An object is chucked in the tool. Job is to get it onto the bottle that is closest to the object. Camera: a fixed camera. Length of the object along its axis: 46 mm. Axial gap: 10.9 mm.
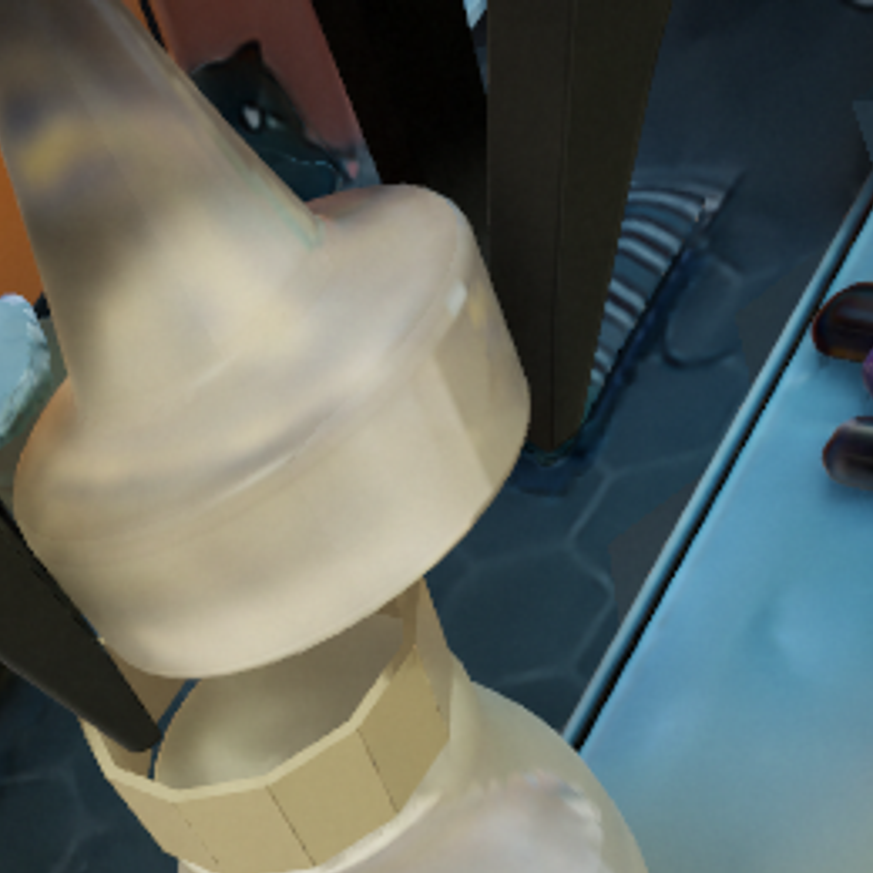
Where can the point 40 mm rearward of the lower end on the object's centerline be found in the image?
(75, 25)
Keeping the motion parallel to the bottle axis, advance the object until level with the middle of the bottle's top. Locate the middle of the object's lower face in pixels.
(341, 601)
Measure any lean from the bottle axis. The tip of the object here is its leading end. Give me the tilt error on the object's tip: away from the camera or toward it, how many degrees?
Toward the camera, 10°
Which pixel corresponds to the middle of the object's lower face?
(305, 517)
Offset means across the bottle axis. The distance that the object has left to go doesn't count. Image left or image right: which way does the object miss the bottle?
Image right
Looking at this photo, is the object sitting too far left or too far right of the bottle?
It's sitting too far right.
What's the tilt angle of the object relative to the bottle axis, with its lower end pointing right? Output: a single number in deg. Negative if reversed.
+1
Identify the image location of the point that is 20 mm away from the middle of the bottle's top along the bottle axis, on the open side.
(156, 492)
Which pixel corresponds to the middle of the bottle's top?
(240, 645)
